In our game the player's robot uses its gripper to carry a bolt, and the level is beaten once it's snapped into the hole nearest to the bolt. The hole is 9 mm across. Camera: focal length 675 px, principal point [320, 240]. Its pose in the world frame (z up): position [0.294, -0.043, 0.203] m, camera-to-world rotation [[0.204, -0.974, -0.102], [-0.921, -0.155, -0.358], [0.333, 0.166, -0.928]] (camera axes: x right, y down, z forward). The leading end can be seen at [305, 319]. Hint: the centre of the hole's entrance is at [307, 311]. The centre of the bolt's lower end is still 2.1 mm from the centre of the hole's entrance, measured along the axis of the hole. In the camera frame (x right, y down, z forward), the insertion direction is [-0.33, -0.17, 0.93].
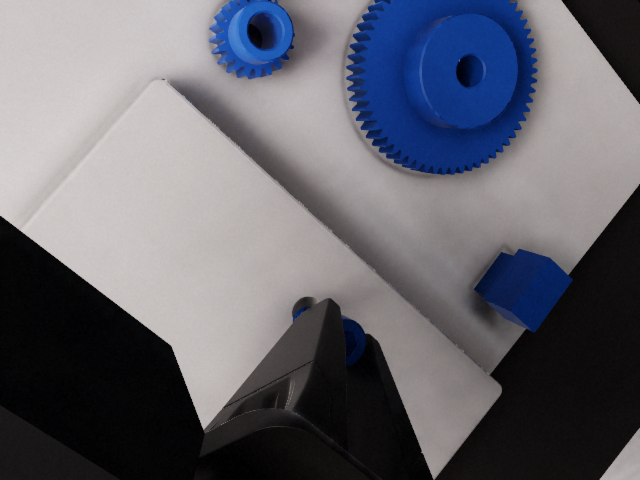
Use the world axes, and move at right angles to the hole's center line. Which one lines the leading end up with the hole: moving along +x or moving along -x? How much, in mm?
2.0 mm +x

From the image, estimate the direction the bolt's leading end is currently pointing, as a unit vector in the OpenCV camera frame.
[-0.37, -0.11, 0.92]

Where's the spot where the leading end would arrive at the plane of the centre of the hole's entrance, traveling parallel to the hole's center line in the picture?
[303, 317]

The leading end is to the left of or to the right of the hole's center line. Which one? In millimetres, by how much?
1.2 mm left

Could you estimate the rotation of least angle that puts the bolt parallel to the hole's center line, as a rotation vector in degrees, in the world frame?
[-1, -4, 0]

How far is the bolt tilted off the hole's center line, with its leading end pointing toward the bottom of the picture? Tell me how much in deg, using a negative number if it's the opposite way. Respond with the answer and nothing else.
+3

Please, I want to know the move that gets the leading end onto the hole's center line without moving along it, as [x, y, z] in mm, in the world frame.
[2.0, -0.8, 0.0]

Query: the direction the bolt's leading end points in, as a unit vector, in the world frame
[-0.06, 0.03, -1.00]

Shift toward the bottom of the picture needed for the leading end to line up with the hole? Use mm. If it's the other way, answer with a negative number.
-1.8

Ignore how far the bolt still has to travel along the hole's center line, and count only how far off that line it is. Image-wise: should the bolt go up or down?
Up
